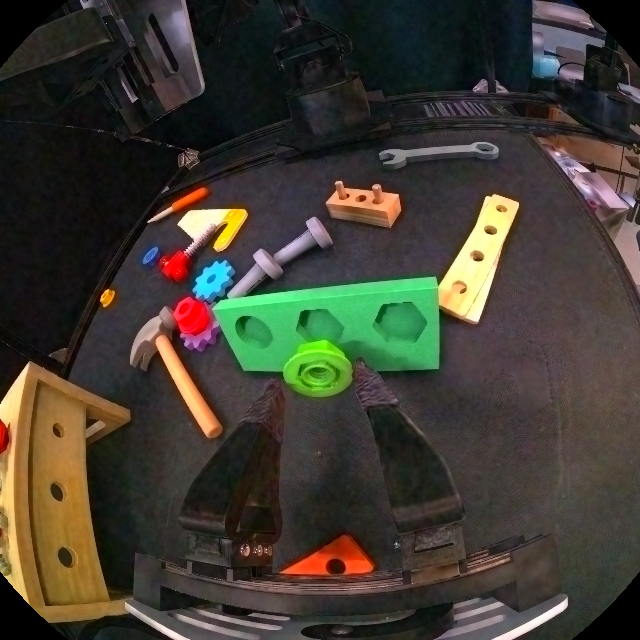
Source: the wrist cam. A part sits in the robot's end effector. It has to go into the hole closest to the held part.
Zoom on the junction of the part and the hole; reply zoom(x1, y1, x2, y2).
zoom(260, 290, 390, 420)
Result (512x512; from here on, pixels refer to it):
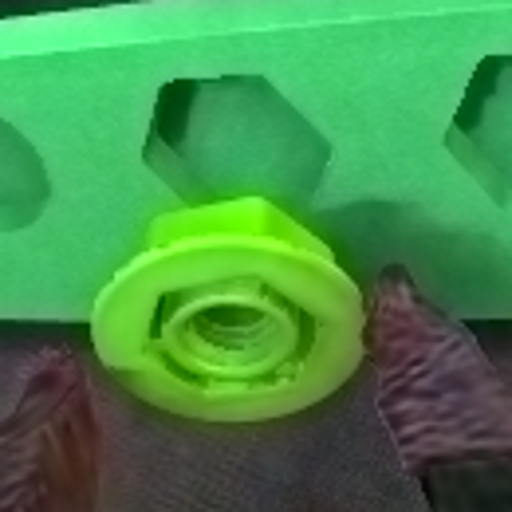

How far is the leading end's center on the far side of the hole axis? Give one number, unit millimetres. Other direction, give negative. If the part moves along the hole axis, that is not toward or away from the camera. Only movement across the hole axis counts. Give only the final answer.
-6

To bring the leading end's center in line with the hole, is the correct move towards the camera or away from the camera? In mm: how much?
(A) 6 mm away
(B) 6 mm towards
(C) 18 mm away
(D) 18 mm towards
A

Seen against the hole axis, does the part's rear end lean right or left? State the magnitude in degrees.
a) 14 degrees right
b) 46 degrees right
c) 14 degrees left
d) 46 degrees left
a

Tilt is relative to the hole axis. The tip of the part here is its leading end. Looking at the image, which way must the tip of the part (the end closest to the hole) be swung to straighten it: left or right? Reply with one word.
right
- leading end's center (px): [231, 270]
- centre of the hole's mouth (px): [235, 154]
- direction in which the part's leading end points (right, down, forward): [0.01, -0.61, 0.80]
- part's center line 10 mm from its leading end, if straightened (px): [211, 323]
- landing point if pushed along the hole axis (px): [280, 142]
